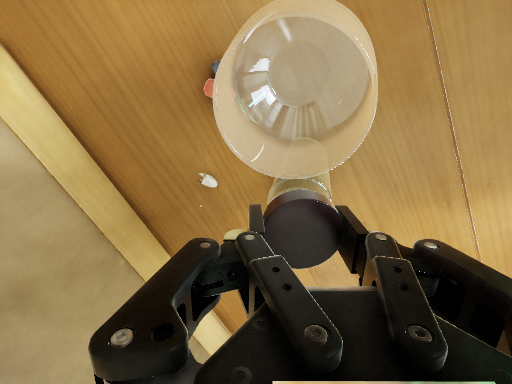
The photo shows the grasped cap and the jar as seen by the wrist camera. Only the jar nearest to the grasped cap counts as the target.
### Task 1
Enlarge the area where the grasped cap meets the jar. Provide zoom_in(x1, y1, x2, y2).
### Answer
zoom_in(230, 150, 350, 270)
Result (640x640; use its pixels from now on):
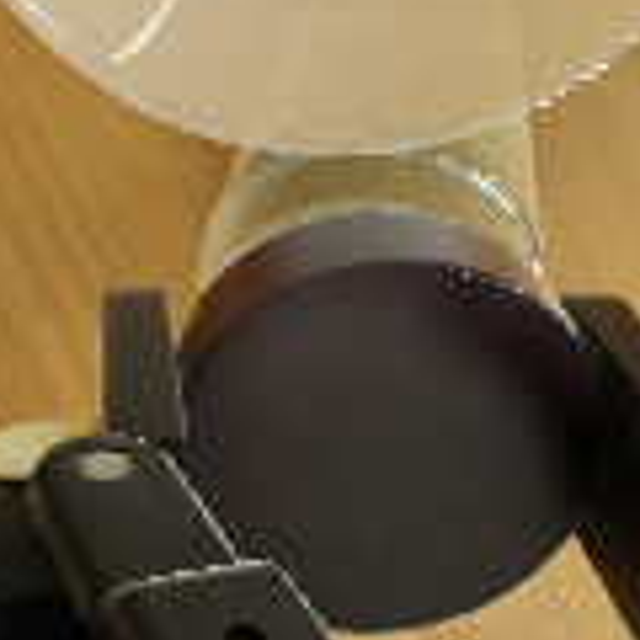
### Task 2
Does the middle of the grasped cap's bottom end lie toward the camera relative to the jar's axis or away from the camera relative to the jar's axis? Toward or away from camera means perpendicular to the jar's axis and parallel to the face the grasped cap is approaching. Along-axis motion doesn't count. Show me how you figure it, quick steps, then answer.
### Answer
Leading end at (367, 398), jar at (365, 345)
Gap along the axis ≈ 13.9 mm
Pushed straight on, it lands at (372, 326)
Its miss has a component of 19.4 px toward the camera
Scale that way ≈ 7.3 px/mm
Offset = 19.4 / 7.3 = 2.7 mm
Final answer: toward
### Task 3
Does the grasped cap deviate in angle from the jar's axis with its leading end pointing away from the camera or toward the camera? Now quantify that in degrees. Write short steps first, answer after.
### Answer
Leading end at (367, 398)
10 mm back along its center line: (383, 450)
If it were straight, that would be at (363, 457)
The difference has a component of 6.8 px toward the camera
At about 7.94 px/mm, that's 6.8 / 7.94 = 0.9 mm
Its rear end leans asin(0.9 / 10) = 5° that way, so its leading end points away from the camera
Final answer: away, 5 degrees
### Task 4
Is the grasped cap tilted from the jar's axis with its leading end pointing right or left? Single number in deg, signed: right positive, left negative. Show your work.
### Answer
Leading end at (367, 398)
10 mm back along its center line: (383, 450)
If it were straight, that would be at (363, 457)
The difference has a component of 20.1 px right
At about 10.13 px/mm, that's 20.1 / 10.13 = 2.0 mm
Its rear end leans asin(2.0 / 10) = 12° that way, so its leading end points left
Final answer: -12
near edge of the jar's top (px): (376, 196)
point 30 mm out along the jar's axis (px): (352, 516)
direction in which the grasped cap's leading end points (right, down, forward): [-0.03, -0.42, 0.91]
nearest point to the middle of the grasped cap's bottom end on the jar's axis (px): (360, 417)
